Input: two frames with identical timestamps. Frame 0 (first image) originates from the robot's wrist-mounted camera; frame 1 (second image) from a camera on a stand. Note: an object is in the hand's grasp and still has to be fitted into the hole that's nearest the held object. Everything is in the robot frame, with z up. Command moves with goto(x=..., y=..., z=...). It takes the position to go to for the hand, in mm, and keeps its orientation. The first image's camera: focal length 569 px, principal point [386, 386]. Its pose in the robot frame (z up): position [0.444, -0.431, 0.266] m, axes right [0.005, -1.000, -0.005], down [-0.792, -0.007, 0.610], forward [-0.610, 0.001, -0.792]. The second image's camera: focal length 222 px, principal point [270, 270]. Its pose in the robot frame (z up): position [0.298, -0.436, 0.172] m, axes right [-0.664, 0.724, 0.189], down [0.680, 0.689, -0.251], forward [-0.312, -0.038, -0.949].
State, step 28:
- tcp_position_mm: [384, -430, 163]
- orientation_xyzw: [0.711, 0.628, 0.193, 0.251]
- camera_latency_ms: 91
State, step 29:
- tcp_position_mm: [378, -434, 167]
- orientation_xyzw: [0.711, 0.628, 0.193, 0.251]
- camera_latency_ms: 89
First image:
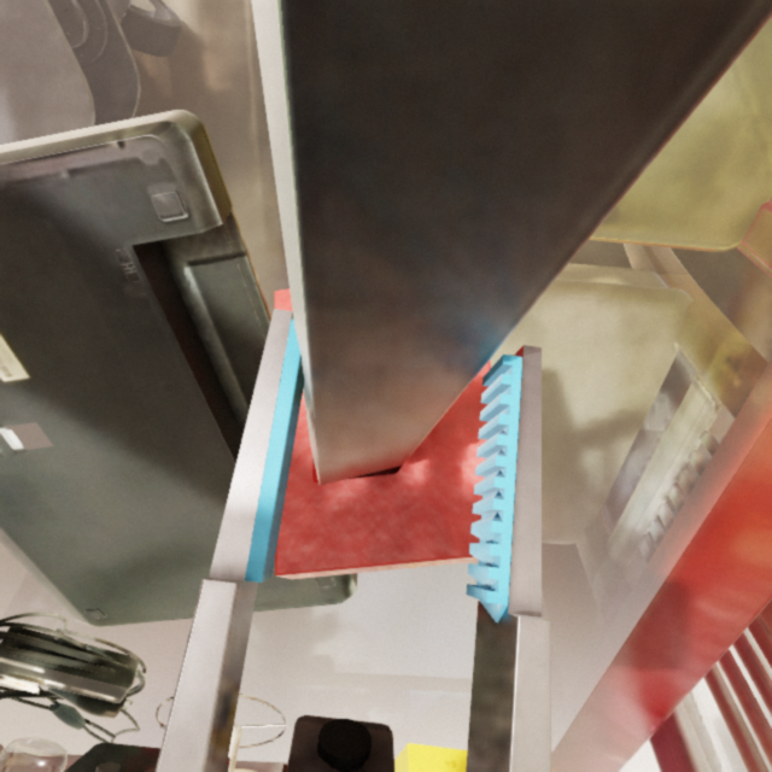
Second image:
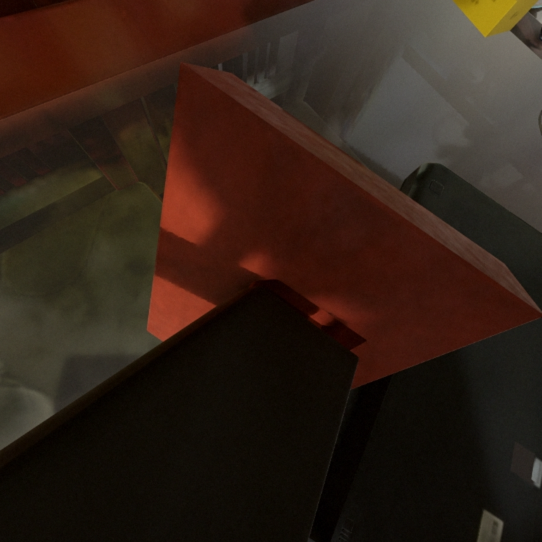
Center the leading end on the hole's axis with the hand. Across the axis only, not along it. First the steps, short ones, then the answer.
Now at [378, -434, 167]
Move by [0, 3, -1]
x: 378 + 0 = 378
y: -434 + 3 = -431
z: 167 - 1 = 166
So: goto(x=378, y=-431, z=166)
